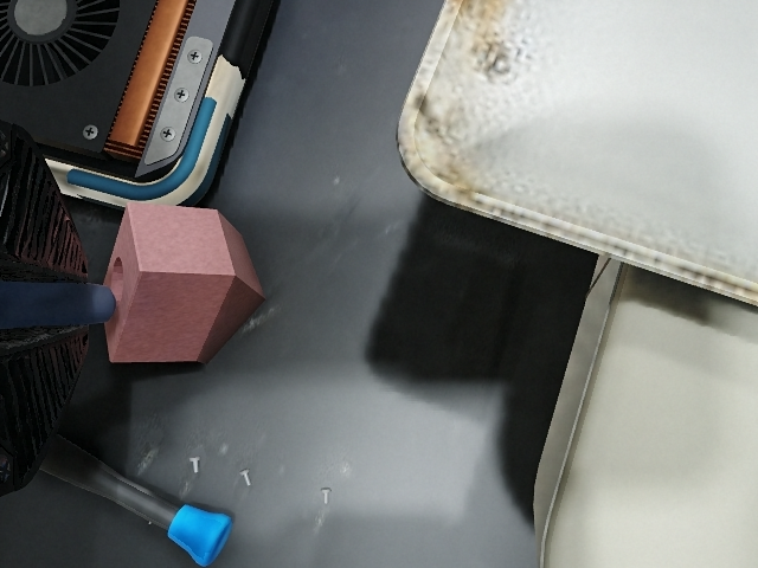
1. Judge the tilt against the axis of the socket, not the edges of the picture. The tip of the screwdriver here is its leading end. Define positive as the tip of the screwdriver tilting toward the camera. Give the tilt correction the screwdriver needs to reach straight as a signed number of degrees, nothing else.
12

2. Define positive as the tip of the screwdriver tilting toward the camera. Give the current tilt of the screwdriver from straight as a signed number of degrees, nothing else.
-12

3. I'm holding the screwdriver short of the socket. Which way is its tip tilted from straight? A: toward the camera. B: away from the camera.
B

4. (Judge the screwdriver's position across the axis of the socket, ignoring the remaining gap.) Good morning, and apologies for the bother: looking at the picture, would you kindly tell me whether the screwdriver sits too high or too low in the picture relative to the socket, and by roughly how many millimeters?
Too low, by 6 mm

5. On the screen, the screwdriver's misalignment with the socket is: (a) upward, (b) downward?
(b) downward

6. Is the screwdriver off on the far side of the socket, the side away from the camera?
No
